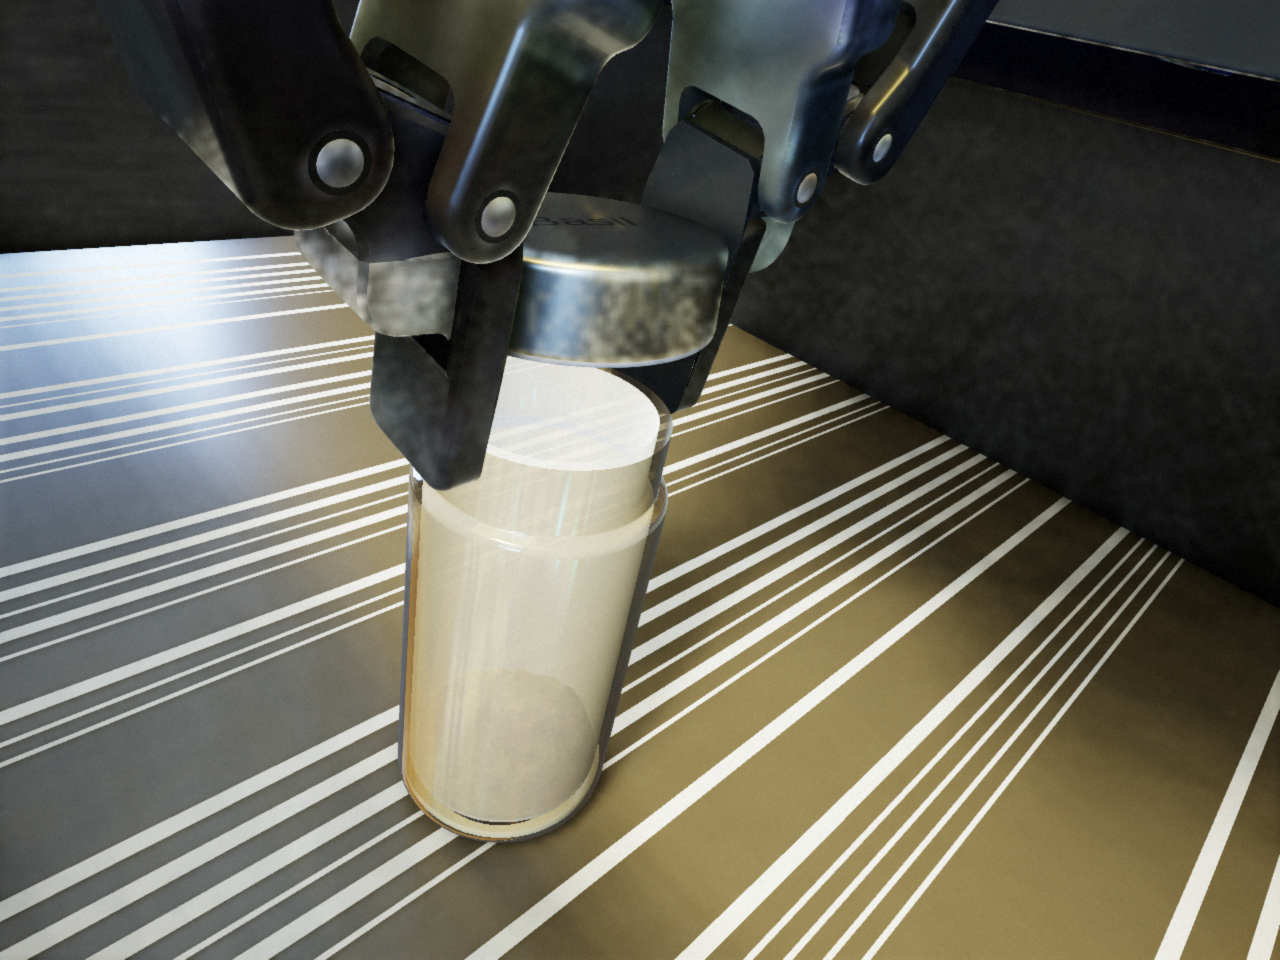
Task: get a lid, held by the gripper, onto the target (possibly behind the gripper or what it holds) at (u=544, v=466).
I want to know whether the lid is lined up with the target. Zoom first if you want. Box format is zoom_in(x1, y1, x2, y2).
zoom_in(260, 0, 830, 570)
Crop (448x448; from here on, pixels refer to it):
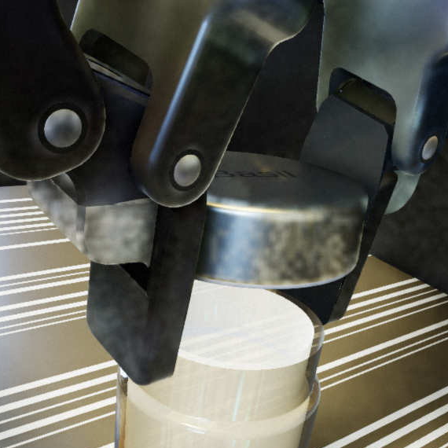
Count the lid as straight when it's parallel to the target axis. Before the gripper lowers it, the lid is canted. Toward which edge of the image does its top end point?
Left
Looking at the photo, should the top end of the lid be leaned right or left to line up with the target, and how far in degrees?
Right, 4°
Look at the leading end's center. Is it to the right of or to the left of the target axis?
right
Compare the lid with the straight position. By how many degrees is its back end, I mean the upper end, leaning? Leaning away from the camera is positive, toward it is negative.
+3°
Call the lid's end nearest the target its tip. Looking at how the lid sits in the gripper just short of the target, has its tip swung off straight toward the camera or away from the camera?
Its tip has swung 3° toward the camera.
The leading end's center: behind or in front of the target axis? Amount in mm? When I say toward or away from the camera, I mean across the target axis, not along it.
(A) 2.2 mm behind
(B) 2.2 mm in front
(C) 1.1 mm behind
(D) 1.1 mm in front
A
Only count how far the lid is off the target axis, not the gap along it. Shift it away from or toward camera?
Toward
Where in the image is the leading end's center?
(245, 246)
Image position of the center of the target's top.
(223, 366)
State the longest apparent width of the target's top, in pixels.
200 px
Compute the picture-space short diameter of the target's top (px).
106 px
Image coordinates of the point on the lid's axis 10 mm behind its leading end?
(250, 195)
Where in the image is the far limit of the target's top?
(230, 320)
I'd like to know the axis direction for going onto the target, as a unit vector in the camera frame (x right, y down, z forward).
[-0.18, 0.83, 0.53]
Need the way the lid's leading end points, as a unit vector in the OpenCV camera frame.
[-0.12, 0.86, 0.49]
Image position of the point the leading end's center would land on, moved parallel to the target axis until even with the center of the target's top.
(228, 362)
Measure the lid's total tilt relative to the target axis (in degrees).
5 deg
